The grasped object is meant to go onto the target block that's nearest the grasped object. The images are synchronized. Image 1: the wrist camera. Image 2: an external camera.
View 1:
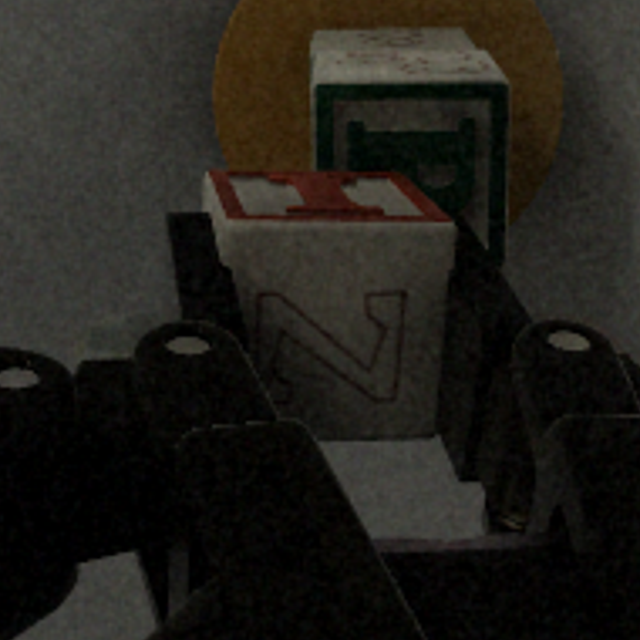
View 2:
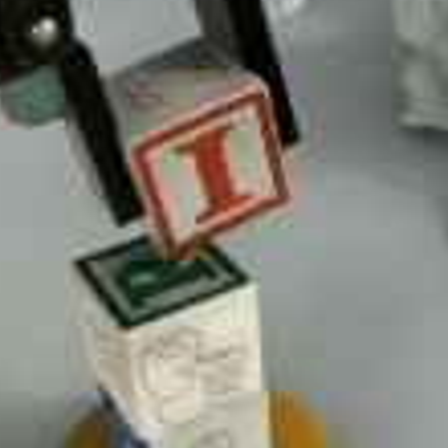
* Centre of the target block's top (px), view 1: (412, 177)
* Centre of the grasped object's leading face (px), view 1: (300, 267)
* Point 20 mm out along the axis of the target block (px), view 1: (419, 214)
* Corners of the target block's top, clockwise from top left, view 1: (309, 79), (512, 78), (507, 272), (314, 272)
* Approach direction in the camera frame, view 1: [0.18, -0.34, 0.92]
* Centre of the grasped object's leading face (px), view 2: (202, 198)
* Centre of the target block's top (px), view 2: (159, 270)
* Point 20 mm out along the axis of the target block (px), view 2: (149, 186)
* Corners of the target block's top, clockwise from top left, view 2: (67, 259), (191, 216), (259, 281), (122, 334)
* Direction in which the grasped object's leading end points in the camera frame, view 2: [0.15, 0.69, 0.71]
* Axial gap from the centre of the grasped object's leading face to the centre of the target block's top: 5.4 mm
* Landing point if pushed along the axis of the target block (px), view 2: (204, 218)
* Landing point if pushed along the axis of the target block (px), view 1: (302, 256)

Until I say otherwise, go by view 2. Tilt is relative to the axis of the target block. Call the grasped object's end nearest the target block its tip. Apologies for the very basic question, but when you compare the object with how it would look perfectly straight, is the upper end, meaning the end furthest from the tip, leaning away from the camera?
No

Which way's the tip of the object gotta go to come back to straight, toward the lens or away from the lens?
Toward

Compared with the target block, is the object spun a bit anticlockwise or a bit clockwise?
clockwise

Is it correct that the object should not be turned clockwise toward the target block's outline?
Yes

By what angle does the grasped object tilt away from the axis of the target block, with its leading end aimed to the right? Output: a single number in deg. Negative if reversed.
9.7

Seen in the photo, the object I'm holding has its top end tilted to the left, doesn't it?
Yes

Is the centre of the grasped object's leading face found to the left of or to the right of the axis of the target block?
Right

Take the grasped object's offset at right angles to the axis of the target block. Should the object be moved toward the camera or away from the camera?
toward the camera

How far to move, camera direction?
18.2 mm toward the camera.
